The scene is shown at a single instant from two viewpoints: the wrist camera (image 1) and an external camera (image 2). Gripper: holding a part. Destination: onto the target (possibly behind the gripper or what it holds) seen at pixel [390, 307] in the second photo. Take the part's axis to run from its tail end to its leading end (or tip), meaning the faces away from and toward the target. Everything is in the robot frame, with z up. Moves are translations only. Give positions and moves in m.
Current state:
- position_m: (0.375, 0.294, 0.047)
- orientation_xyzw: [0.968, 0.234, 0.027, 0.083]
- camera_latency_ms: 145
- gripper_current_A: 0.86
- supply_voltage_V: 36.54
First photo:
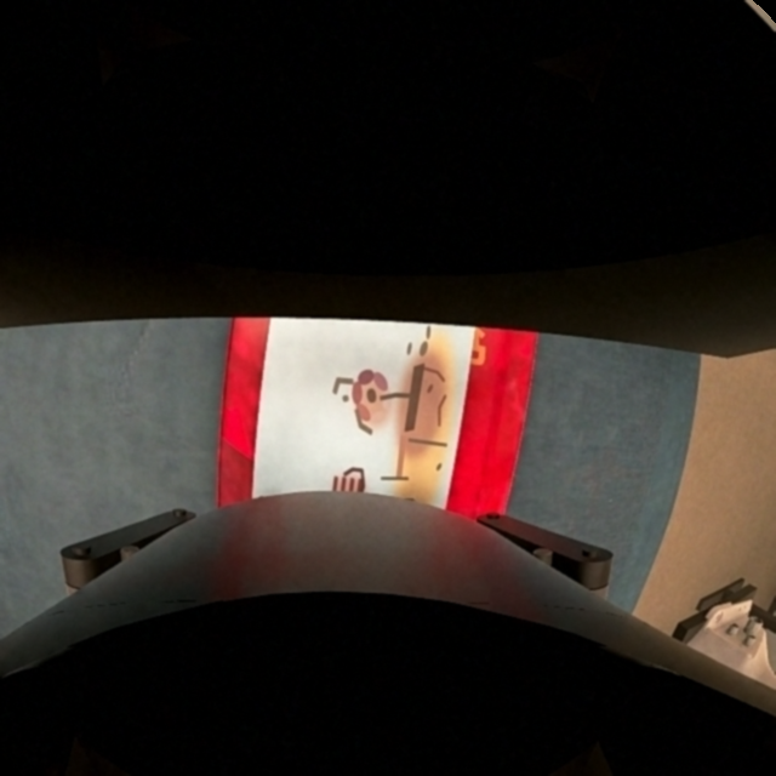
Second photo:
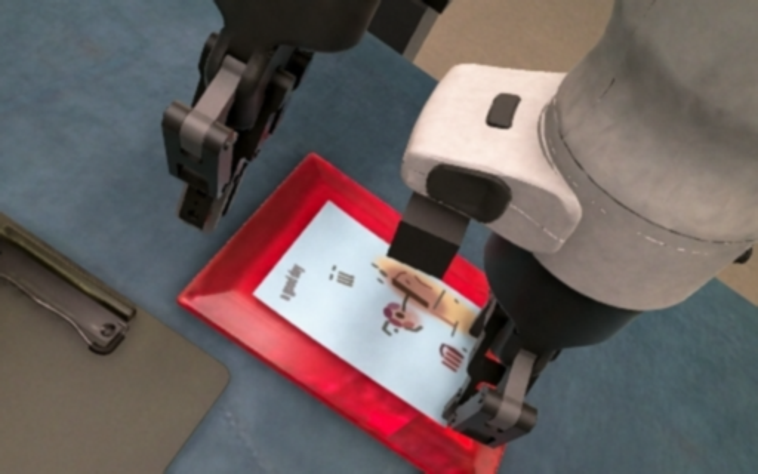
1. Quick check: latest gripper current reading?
0.86 A
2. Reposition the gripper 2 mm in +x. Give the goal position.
(0.377, 0.294, 0.047)
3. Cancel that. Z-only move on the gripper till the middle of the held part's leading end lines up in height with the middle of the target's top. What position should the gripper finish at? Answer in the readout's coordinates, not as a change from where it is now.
(0.375, 0.294, 0.038)
